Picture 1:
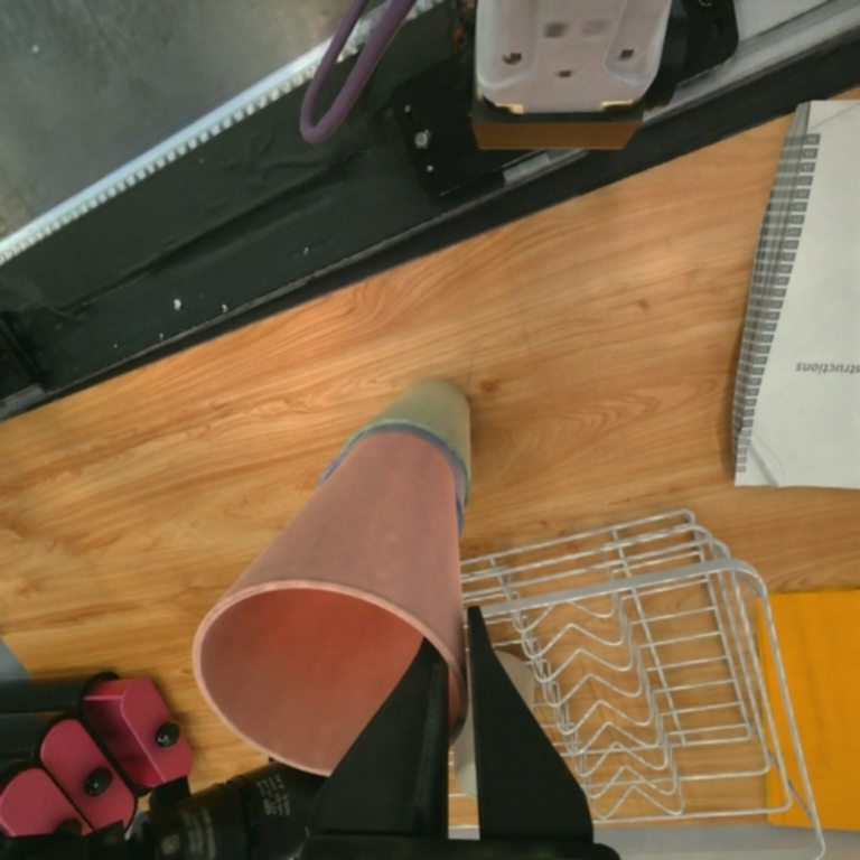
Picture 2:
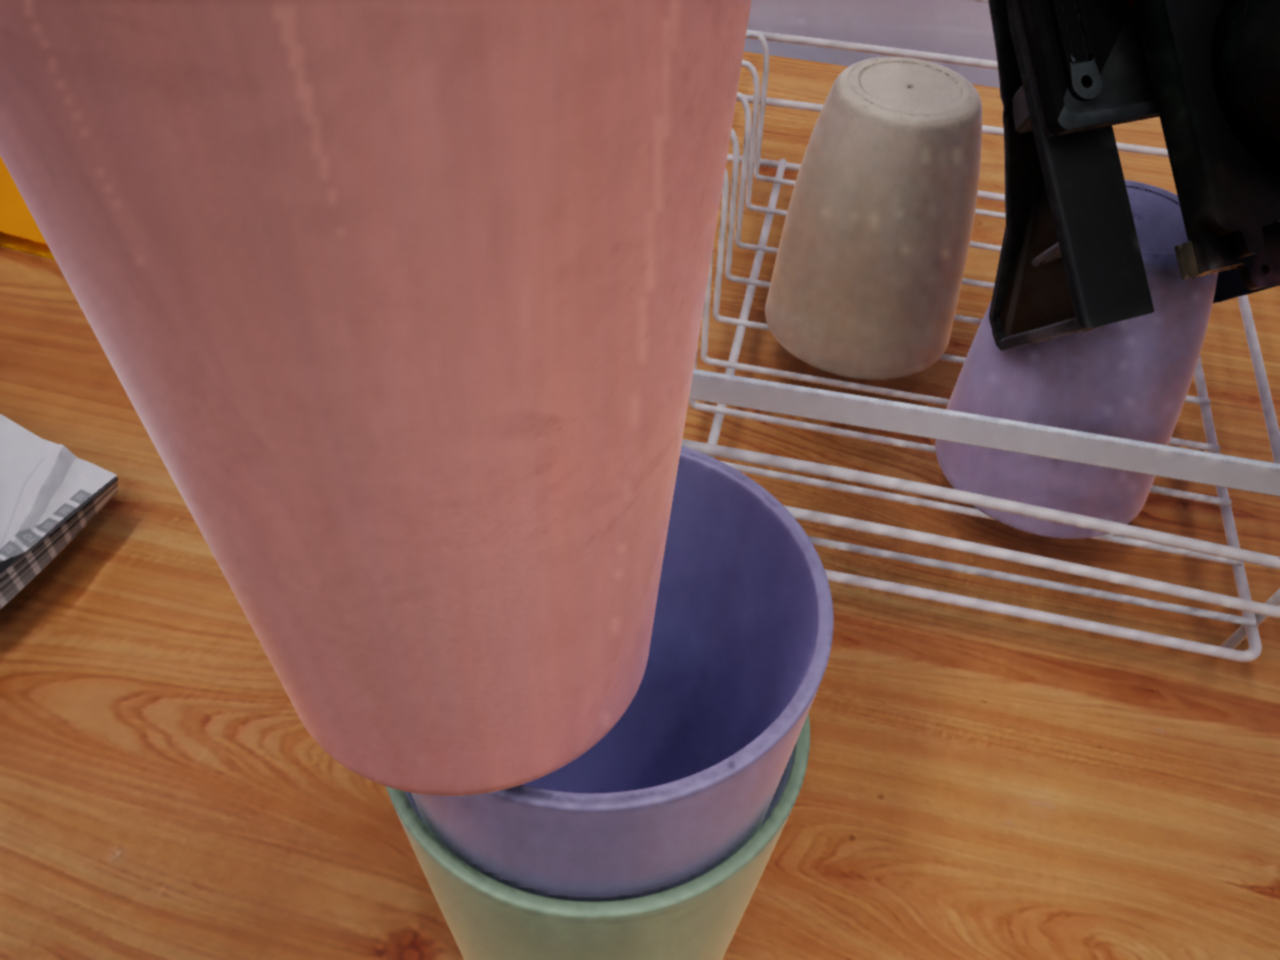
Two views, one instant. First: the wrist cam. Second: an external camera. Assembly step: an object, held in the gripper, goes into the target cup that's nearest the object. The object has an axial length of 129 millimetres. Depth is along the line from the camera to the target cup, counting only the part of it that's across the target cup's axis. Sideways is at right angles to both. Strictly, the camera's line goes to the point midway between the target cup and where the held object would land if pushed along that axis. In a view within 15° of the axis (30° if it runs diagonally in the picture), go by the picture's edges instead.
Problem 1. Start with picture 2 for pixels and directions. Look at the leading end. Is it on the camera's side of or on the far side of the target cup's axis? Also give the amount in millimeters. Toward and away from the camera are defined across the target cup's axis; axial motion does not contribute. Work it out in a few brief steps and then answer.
Picture 2: leading end at x=472, y=650, target cup at x=595, y=593
Picture 1: leading end at x=398, y=481, target cup at x=387, y=515
Let g be the gap along the axis, d the offset away from picture 2's camera, and s the offset to the right in picture 2
s ≈ -22.3 mm
In picture 2 it looks -9.7 mm out along the axis: 0.64 g + 0.77 d + 0.06 s = -9.7
In picture 1 it looks -2.3 mm across the axis (right is positive): 0.9 d - 0.44 s = -2.3
Solving: g = 3.1 mm, d = -13.5 mm
So: Camera's side, 13.5 mm
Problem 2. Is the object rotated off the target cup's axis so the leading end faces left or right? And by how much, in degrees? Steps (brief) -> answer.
Leading end at x=472, y=650
50 mm back along its center line: x=436, y=424
If it were straight, that would be at x=448, y=437
The difference has a component of 11.8 px left
At about 7.02 px/mm, that's 11.8 / 7.02 = 1.7 mm
Its tail end leans asin(1.7 / 50) = 2° that way, so its leading end points right
So: Right, 2 degrees
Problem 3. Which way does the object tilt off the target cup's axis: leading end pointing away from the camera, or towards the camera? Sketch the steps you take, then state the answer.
Leading end at x=472, y=650
50 mm back along its center line: x=436, y=424
If it were straight, that would be at x=448, y=437
The difference has a component of 14.1 px away from the camera
At about 4.68 px/mm, that's 14.1 / 4.68 = 3.0 mm
Its tail end leans asin(3.0 / 50) = 3° that way, so its leading end points towards the camera
So: Towards
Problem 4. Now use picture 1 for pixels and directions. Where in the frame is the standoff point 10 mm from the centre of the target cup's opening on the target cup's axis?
x=382, y=524
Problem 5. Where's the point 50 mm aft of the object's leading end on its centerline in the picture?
x=380, y=537
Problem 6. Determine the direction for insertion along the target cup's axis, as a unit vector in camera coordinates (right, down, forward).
[0.18, -0.39, 0.90]
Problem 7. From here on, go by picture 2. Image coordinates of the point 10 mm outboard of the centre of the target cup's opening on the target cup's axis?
x=595, y=557
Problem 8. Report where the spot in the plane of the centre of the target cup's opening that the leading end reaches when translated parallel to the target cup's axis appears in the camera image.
x=473, y=660
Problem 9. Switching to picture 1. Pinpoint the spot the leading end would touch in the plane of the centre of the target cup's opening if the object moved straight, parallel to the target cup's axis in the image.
x=399, y=478
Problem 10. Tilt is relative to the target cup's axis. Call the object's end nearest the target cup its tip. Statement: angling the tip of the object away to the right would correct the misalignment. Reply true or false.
true
